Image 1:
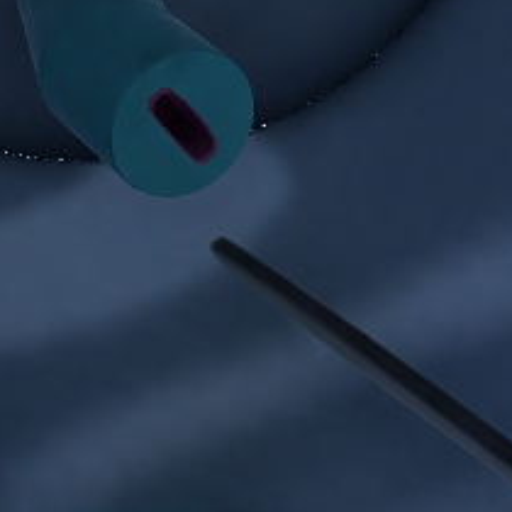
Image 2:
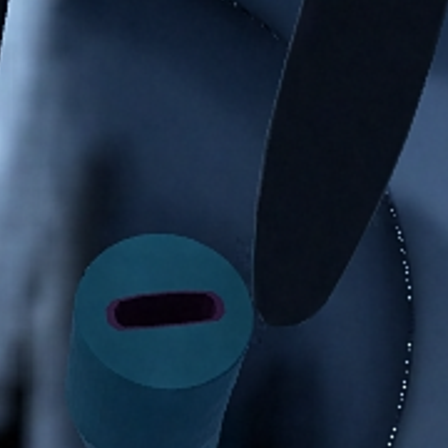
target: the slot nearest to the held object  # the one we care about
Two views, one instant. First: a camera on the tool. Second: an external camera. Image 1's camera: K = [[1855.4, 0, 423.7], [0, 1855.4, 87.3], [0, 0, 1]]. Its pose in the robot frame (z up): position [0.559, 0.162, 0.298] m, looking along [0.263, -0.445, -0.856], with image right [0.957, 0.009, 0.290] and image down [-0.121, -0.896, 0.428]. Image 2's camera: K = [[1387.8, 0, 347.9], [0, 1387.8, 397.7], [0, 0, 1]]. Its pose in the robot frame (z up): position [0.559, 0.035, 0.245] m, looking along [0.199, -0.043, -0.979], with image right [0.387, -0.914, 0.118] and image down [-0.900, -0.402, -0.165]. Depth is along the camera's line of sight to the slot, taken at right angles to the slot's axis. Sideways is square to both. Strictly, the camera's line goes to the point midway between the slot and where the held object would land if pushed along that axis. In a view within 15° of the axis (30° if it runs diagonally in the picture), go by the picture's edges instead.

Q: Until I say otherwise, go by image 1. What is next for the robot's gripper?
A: Tilt the held object's back end 4° down in the image, pivoting on its leading end. Move the held object 9 mm up in the image and 10 mm towards the camera. Then guide it straight in.
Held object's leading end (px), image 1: [224, 249]
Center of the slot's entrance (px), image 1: [184, 125]
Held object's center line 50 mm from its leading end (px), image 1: [464, 425]
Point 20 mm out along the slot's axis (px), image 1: [261, 190]
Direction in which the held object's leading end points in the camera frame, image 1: [-0.59, -0.31, 0.74]
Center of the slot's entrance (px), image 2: [165, 309]
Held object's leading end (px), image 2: [285, 315]
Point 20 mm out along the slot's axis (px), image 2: [187, 215]
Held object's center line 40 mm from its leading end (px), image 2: [355, 62]
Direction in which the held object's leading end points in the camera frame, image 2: [-0.19, 0.48, 0.86]
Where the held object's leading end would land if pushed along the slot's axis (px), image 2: [268, 358]
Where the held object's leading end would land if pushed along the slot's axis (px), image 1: [186, 215]
